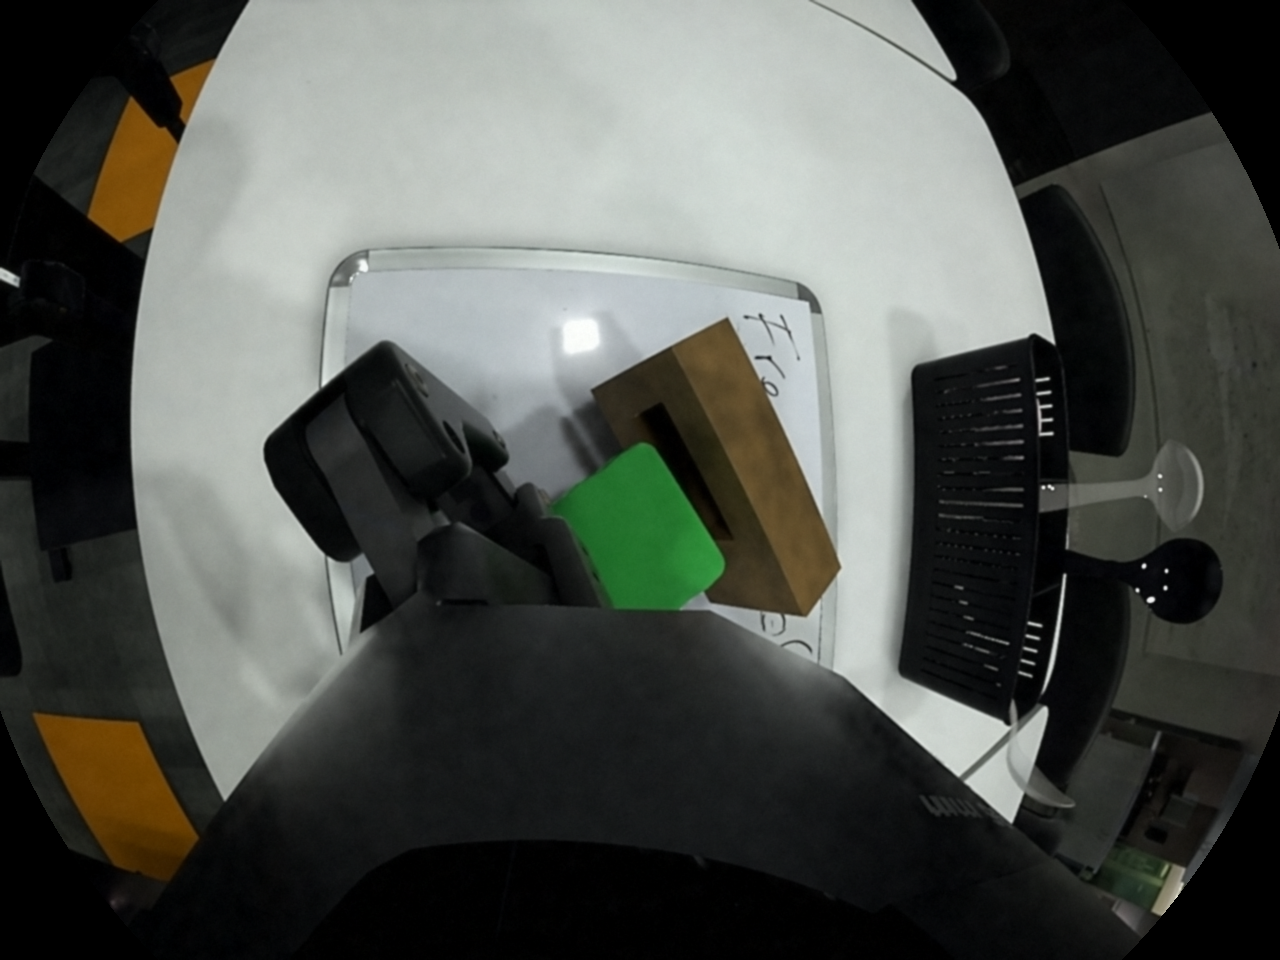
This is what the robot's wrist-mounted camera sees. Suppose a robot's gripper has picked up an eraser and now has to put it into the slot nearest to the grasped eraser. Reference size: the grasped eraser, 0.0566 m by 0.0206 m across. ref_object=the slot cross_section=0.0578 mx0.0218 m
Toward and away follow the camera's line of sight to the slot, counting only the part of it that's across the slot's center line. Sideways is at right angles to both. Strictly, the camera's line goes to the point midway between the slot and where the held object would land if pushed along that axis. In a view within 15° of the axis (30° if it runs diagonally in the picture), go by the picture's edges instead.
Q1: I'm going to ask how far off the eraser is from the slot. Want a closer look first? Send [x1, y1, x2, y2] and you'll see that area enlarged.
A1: [480, 300, 760, 580]
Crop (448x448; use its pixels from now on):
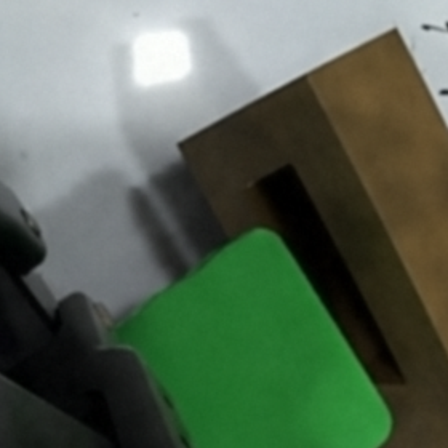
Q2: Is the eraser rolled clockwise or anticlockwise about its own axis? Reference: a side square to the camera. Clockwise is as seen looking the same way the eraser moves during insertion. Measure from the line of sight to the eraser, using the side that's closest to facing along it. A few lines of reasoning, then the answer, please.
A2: Across its leading end, its midline runs from (261, 229) to (377, 414)
Square to the camera, that would run from (254, 235) to (388, 415)
So it's rolled about 15° clockwise
So: Clockwise
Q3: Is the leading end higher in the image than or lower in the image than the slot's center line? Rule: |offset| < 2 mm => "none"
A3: Lower
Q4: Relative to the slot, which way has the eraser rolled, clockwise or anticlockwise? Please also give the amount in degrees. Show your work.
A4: Across its leading end, its midline runs from (261, 229) to (377, 414)
Matched to the slot, that would run from (263, 229) to (374, 412)
So it's rolled about 4° anticlockwise
So: Anticlockwise, 4°
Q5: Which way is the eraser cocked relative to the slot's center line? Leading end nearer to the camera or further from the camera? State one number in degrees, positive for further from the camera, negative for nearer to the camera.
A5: -17
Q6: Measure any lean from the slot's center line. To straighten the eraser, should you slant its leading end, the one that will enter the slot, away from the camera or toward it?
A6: away
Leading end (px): (321, 325)
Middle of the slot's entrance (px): (323, 283)
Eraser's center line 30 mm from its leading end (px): (214, 404)
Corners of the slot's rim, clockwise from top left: (238, 185), (292, 164), (408, 385), (348, 384)
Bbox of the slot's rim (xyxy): [238, 164, 408, 385]
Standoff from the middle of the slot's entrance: 7.9 mm
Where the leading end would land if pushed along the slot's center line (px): (343, 306)
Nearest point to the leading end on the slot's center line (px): (300, 301)
